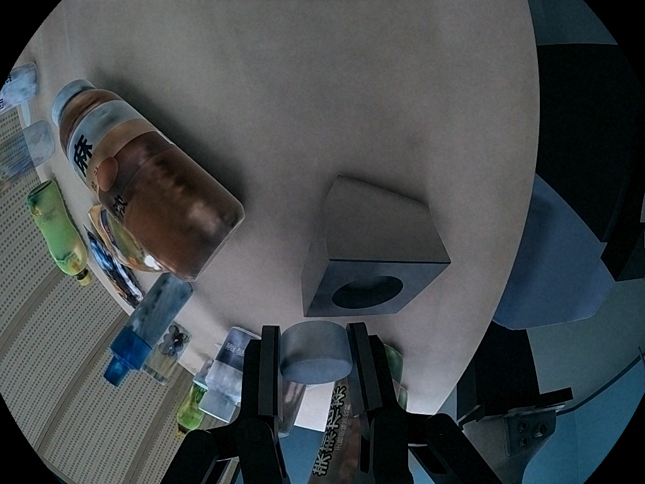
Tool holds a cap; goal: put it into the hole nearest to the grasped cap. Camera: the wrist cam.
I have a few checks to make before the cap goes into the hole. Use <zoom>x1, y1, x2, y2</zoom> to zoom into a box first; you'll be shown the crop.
<zoom>130, 194, 420, 484</zoom>
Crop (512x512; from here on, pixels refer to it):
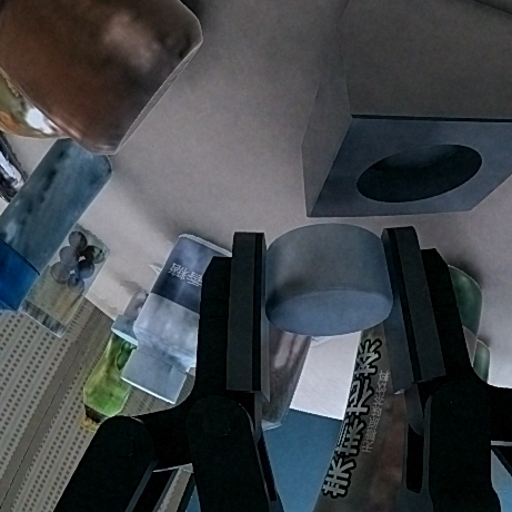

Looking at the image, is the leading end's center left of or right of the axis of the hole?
left

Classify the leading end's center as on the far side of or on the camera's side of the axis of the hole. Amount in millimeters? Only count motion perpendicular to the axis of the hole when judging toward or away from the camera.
2 mm to the far side

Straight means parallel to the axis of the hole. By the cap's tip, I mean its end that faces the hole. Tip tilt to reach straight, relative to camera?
15° toward the camera.

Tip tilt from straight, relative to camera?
15° away from the camera.

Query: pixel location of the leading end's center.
[325, 254]

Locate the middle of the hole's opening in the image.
[420, 176]

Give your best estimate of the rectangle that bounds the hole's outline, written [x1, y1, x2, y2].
[356, 144, 481, 202]

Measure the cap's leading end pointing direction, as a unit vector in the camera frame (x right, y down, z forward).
[-0.09, -0.60, 0.80]

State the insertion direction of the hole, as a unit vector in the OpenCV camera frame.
[-0.11, -0.79, 0.61]

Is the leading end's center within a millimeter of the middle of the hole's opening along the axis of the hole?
no

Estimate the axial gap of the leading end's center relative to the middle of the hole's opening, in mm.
16

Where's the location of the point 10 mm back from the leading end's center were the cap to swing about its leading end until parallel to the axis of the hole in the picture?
[329, 292]

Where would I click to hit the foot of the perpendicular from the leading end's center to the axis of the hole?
[432, 235]

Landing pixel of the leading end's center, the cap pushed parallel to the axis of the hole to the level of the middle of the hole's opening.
[319, 195]
